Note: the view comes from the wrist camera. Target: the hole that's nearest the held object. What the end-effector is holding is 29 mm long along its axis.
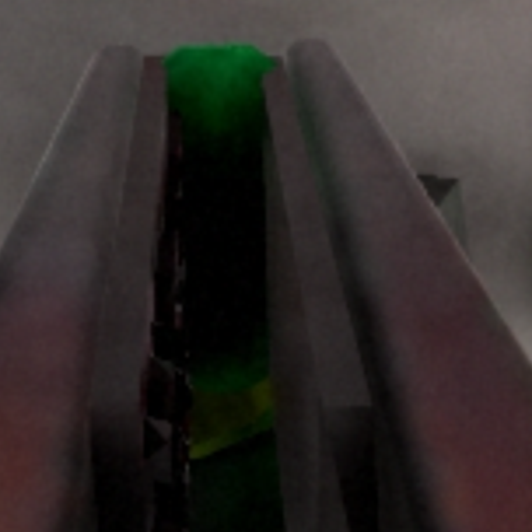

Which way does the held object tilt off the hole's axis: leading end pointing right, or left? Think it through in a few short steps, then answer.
Leading end at [225, 379]
20 mm back along its center line: [218, 151]
If it were straight, that would be at [172, 164]
The difference has a component of 48.6 px right
At about 12.29 px/mm, that's 48.6 / 12.29 = 4.0 mm
Its rear end leans asin(4.0 / 20) = 12° that way, so its leading end points left
Answer: left
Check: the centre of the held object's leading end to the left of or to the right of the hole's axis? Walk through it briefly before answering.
Leading end at [225, 379], hole at [194, 393]
Gap along the axis ≈ 2.7 mm
Pushed straight in, it lands at [232, 405]
Its miss has a component of 34.0 px right
Scale that way ≈ 11.24 px/mm
Offset = 34.0 / 11.24 = 3.0 mm
Answer: right
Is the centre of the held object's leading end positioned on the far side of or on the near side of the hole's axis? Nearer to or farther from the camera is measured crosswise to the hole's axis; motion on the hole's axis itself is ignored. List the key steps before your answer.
Leading end at [225, 379], hole at [194, 393]
Gap along the axis ≈ 2.7 mm
Pushed straight in, it lands at [232, 405]
Its miss has a component of 20.6 px to the near side
Scale that way ≈ 5.66 px/mm
Offset = 20.6 / 5.66 = 3.6 mm
Answer: near side
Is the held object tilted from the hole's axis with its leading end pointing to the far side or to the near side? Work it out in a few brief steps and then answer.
If it were straight, the held object would be seen about 61° from end-on
It's seen about 69° from end-on
Its rear end leans 69 - 61 = 8° to the far side, so its leading end points to the near side
Answer: near side
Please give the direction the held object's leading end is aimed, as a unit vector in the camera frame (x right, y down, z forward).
[0.03, 0.98, 0.21]
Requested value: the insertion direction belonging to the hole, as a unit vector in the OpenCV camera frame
[0.20, 0.91, 0.35]
